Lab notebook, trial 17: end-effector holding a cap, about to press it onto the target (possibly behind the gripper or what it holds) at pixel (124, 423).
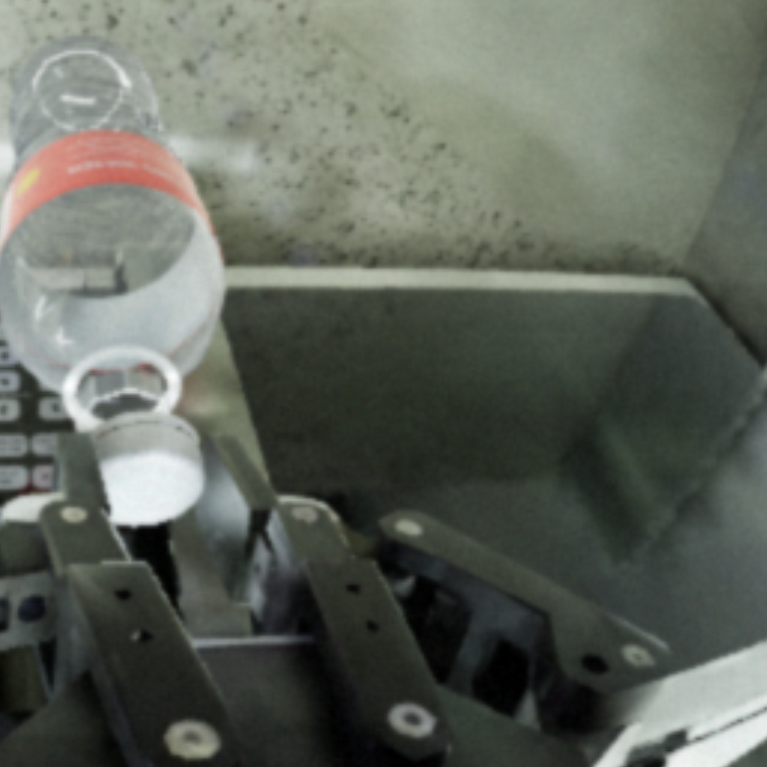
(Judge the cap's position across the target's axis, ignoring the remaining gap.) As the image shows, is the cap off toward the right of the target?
Yes

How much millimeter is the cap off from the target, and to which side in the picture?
2 mm to the right

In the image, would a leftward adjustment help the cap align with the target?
Yes

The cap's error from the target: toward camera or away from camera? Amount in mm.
Away from camera, 3 mm.

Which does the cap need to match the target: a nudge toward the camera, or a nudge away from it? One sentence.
It needs a nudge toward the camera.

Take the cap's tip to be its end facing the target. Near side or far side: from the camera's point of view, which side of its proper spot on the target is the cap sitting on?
Far side
